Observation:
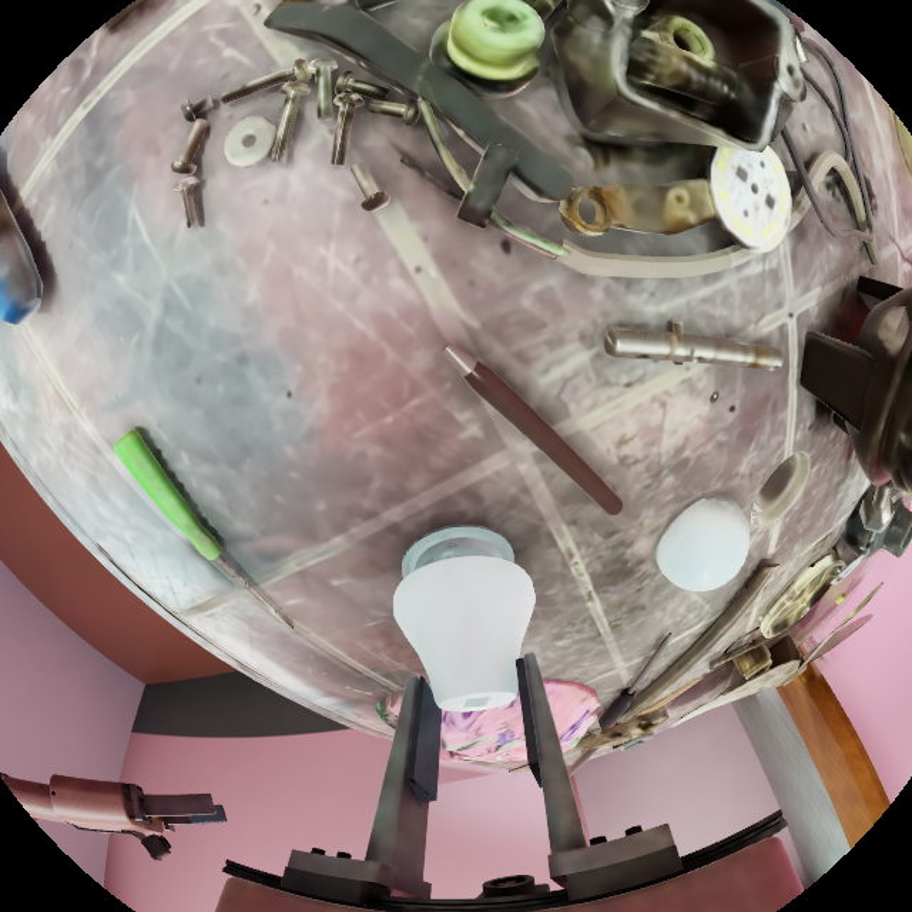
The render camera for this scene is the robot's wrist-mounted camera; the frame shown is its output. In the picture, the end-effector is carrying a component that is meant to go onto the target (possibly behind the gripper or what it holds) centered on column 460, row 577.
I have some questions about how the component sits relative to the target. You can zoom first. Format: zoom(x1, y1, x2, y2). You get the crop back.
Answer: zoom(310, 480, 580, 750)
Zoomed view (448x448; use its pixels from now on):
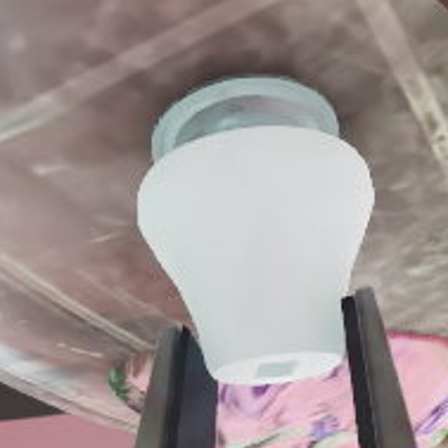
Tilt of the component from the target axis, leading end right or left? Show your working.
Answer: Leading end at [254, 191]
30 mm back along its center line: [268, 300]
If it were straight, that would be at [271, 293]
The difference has a component of 5.0 px left
At about 4.47 px/mm, that's 5.0 / 4.47 = 1.1 mm
Its back end leans asin(1.1 / 30) = 2° that way, so its leading end points right
Answer: right
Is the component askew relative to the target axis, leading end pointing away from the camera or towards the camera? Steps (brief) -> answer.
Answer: If it were straight, the component would be seen about 53° from end-on
It's seen about 60° from end-on
Its back end leans 60 - 53 = 7° away from the camera, so its leading end points towards the camera
Answer: towards
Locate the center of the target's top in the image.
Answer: [248, 161]
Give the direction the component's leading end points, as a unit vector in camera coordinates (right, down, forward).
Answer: [-0.10, -0.63, 0.77]
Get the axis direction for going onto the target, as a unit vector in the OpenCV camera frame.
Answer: [-0.12, -0.52, 0.84]
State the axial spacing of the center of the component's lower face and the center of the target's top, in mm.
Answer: 9.9 mm
